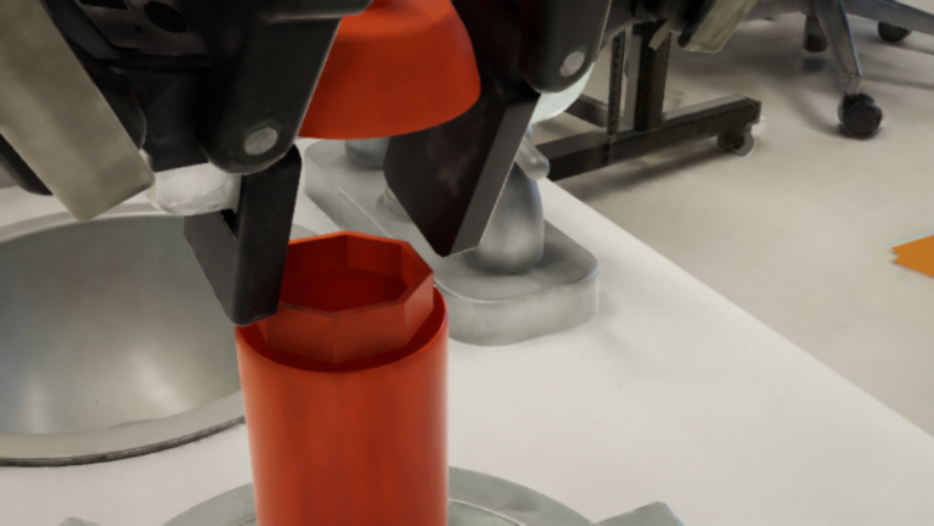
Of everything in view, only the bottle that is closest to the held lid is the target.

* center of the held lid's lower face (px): (357, 94)
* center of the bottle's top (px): (339, 270)
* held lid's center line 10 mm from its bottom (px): (353, 25)
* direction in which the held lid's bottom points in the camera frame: [0.01, 0.88, 0.48]
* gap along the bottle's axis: 30.5 mm
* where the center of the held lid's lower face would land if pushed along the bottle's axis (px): (364, 281)
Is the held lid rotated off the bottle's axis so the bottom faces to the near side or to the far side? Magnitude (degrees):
far side, 1°
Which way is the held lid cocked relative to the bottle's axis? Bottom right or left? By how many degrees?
right, 1°
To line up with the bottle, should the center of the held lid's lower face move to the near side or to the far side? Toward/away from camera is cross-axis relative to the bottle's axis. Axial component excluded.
far side
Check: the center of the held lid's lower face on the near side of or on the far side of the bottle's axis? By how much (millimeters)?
near side, 3.9 mm
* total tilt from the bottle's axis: 1°
